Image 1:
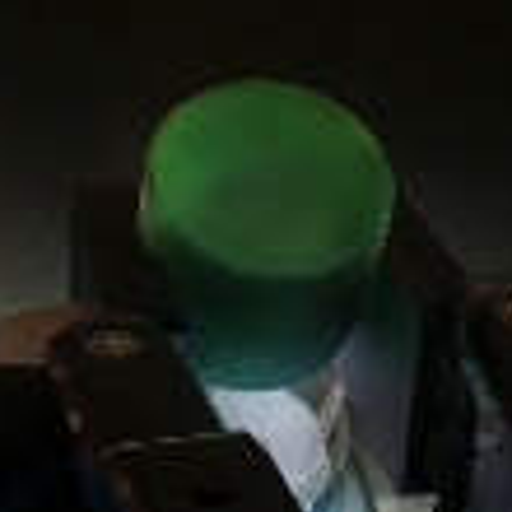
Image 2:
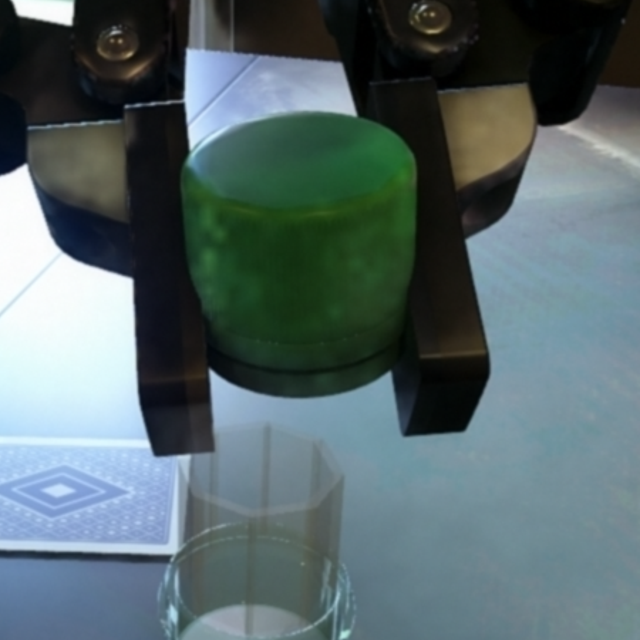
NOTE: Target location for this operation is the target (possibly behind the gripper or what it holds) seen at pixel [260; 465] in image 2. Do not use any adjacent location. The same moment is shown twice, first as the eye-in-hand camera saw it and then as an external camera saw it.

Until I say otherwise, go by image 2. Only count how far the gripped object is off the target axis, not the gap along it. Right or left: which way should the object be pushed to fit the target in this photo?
It should be pushed to the left.
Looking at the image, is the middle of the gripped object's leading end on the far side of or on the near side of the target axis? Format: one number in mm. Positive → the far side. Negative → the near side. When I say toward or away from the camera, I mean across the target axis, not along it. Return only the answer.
0
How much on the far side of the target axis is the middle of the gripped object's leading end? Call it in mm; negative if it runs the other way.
0
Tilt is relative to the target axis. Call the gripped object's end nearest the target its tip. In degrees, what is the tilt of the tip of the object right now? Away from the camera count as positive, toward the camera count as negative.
+6°
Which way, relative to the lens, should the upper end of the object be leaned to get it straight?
Away from the lens
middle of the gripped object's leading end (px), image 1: (244, 295)
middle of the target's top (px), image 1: (268, 367)
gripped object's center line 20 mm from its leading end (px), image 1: (268, 187)
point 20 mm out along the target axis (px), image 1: (283, 296)
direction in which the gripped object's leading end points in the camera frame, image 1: [-0.02, 0.56, 0.83]
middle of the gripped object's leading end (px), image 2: (301, 332)
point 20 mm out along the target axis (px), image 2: (265, 324)
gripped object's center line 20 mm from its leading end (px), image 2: (297, 180)
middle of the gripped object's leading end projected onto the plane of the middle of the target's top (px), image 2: (295, 469)
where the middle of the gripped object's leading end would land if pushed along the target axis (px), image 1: (233, 363)
